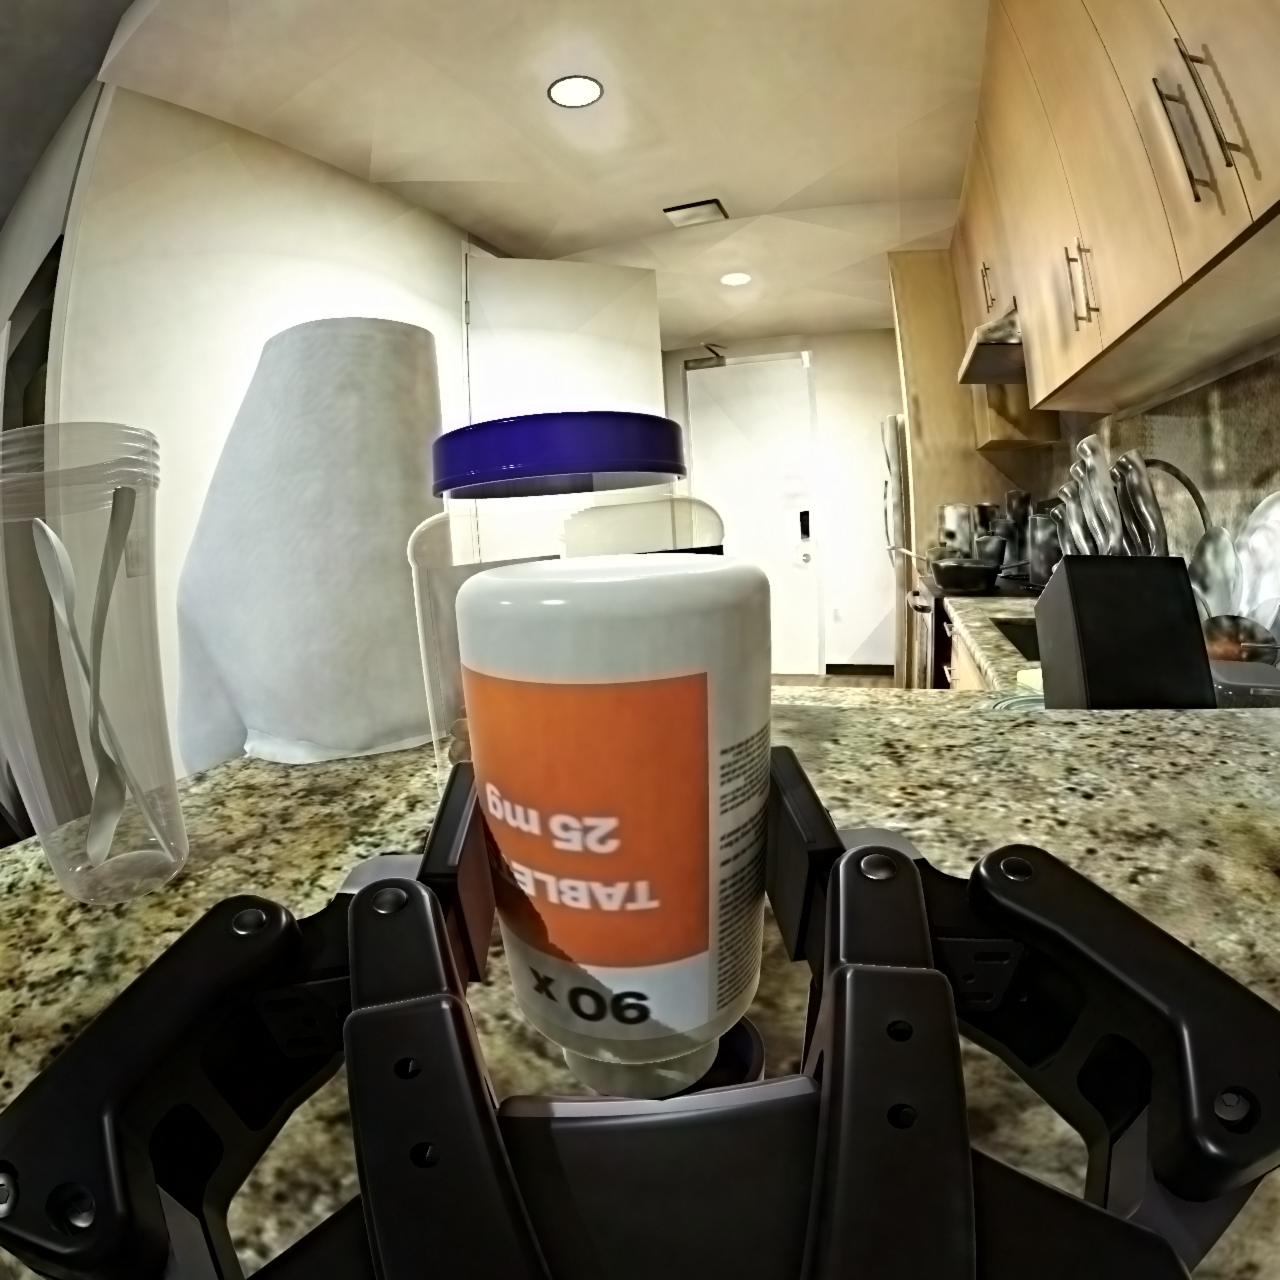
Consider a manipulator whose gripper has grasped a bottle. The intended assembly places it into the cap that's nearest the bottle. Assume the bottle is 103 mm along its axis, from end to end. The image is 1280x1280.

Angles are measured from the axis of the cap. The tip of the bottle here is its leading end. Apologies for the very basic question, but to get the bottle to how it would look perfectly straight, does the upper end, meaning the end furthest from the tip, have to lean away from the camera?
Yes
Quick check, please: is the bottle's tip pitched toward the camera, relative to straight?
No
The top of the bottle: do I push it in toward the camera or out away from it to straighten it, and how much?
Out away from the camera, 2 degrees
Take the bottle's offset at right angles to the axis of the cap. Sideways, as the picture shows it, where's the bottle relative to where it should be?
Too far left
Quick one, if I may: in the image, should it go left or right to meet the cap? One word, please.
right
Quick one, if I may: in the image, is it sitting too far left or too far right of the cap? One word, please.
left
